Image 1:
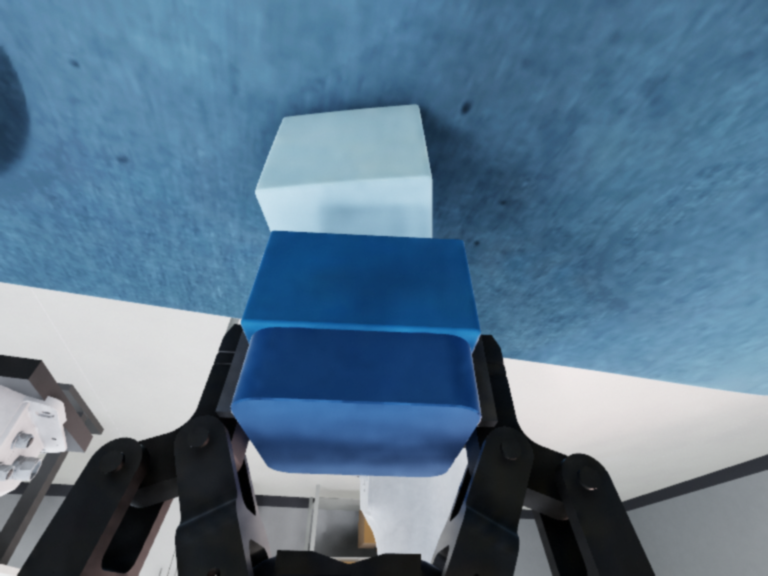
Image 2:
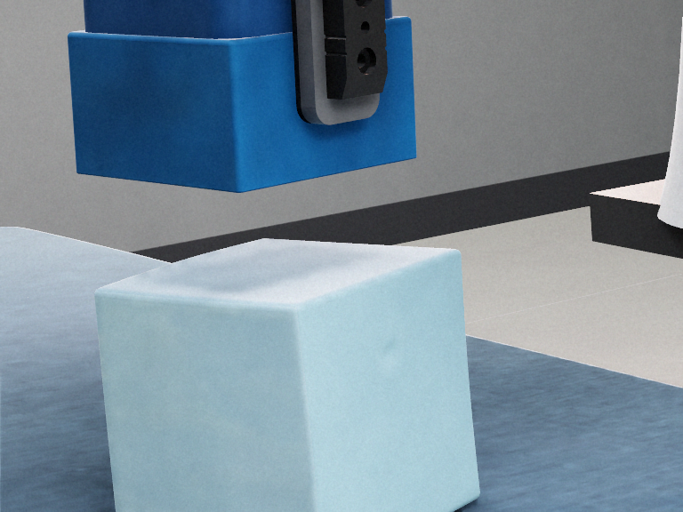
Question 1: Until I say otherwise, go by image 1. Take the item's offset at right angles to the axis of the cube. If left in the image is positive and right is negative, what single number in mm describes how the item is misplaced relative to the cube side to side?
-4.9 mm

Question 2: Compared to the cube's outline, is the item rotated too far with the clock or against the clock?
with

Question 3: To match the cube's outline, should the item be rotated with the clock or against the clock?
against

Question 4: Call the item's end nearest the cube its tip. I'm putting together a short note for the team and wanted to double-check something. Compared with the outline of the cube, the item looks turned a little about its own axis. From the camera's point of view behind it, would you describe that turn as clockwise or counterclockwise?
Clockwise

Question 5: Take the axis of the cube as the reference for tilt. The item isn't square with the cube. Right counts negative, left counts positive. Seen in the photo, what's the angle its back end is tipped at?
2°

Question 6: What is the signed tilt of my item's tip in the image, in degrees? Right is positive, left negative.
2°

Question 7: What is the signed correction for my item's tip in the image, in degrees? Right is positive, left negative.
-2°

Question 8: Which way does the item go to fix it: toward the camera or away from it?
Away from the camera, 2.8 mm.
